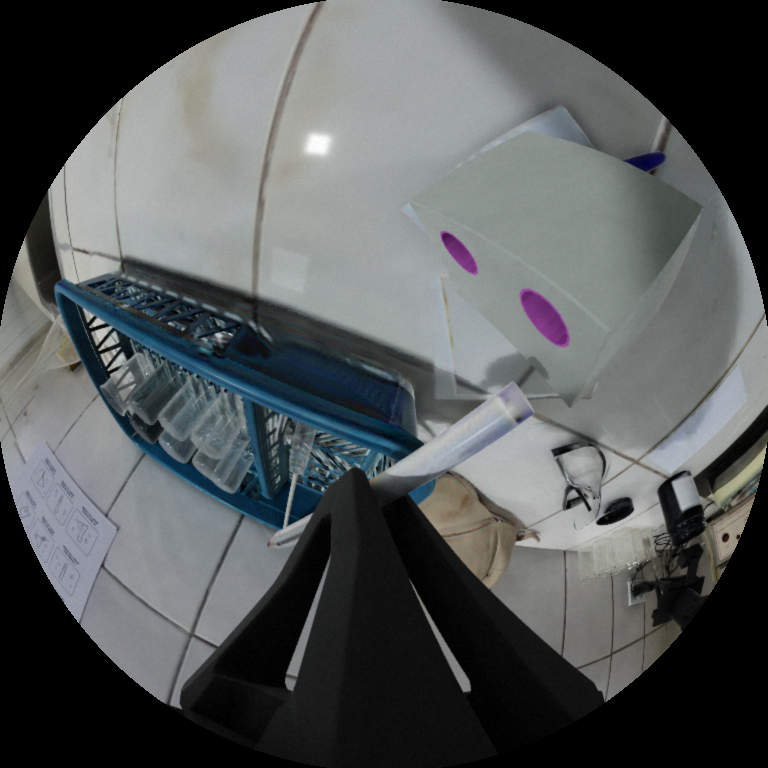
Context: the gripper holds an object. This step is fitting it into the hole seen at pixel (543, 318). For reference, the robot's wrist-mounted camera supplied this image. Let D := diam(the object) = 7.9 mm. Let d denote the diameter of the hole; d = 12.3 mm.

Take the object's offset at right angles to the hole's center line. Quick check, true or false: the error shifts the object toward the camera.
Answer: False
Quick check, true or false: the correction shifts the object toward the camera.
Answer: True
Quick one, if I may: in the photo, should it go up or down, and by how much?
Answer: Up, 8.9 mm
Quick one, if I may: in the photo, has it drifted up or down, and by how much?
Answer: Down, 8.9 mm
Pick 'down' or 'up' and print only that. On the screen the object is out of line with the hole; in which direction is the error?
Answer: down
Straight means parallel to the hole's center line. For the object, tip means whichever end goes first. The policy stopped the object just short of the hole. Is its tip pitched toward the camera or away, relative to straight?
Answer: Its tip is pitched toward the camera.
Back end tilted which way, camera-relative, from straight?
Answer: Away from the camera.
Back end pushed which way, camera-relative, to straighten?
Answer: Toward the camera.
